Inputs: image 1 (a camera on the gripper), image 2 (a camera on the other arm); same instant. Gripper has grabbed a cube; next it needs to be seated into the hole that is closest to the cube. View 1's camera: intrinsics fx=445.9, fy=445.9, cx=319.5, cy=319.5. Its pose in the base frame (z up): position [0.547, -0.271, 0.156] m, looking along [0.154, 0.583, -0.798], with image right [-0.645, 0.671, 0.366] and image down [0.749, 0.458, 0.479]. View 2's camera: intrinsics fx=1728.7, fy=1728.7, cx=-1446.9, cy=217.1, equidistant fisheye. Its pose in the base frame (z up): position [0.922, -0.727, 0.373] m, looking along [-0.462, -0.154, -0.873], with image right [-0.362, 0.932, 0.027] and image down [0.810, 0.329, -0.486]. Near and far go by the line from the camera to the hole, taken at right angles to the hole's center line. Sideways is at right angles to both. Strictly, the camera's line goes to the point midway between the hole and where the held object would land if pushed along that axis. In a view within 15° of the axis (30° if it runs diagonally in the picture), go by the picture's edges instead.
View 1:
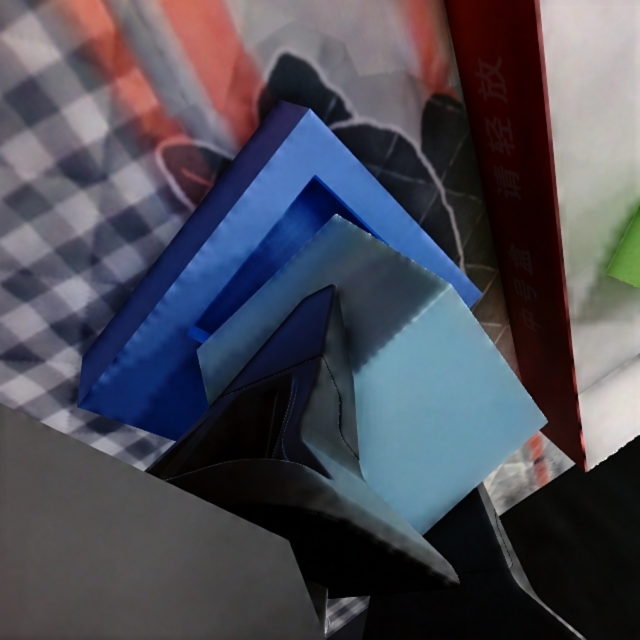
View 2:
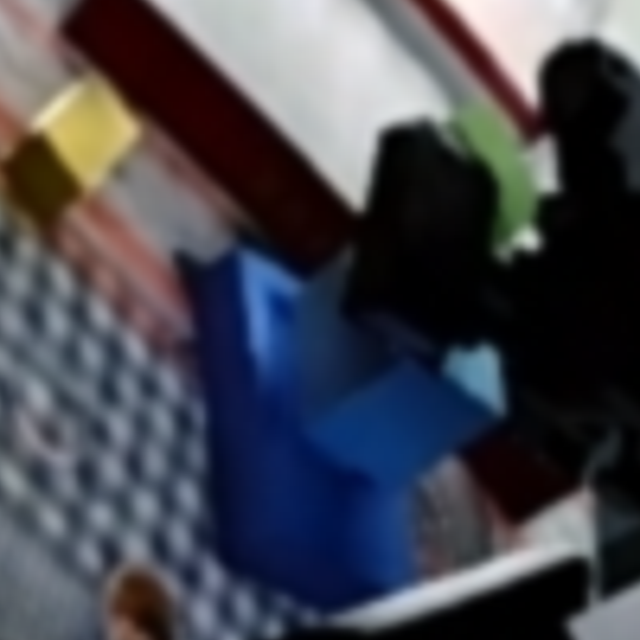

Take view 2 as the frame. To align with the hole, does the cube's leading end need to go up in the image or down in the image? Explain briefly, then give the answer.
Leading end at [343, 394], hole at [320, 384]
Gap along the axis ≈ 7.7 mm
Pushed straight in, it lands at [329, 403]
Its miss has a component of 20.6 px down in the image
Scale that way ≈ 2.69 px/mm
Offset = 20.6 / 2.69 = 7.7 mm
Final answer: up

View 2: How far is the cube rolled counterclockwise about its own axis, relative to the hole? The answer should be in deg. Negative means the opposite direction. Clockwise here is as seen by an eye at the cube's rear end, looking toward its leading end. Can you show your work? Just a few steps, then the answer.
Across its leading end, its midline runs from [336, 326] to [349, 465]
Matched to the hole, that would run from [330, 323] to [355, 468]
So it's rolled about 7° clockwise
Final answer: -7

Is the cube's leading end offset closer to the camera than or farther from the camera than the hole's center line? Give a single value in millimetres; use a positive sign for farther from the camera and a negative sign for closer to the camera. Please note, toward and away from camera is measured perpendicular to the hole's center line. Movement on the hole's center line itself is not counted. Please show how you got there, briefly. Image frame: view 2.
View 2: leading end at [343, 394], hole at [320, 384]
View 1: leading end at [322, 336], hole at [317, 306]
Let g be the gap along the axis, d the offset away from view 2's camera, and s the offset downward in view 2
s ≈ 7.7 mm
In view 2 it looks 7.0 mm out along the axis: 0.88 g + 0.47 d = 7.0
In view 1 it looks -4.9 mm across the axis (right is positive): 0.72 d - 0.69 s = -4.9
Solving: g = 7.6 mm, d = 0.6 mm
Final answer: 0.6

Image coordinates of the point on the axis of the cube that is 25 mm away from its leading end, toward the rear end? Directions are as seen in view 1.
[352, 374]

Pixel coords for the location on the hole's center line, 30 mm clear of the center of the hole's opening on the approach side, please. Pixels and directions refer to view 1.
[353, 352]

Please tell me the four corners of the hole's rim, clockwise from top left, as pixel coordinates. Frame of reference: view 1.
[314, 173], [428, 282], [318, 403], [185, 334]

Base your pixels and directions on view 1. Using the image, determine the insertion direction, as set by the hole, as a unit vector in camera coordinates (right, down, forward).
[-0.37, -0.48, 0.80]

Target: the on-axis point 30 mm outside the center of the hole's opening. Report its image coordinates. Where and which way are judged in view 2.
[377, 347]

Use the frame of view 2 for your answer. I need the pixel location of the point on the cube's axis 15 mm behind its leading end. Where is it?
[370, 374]

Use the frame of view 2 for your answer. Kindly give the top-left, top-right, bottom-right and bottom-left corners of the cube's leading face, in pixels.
[289, 295], [380, 357], [394, 494], [302, 434]

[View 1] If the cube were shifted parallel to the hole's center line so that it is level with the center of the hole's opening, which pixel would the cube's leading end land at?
[314, 325]
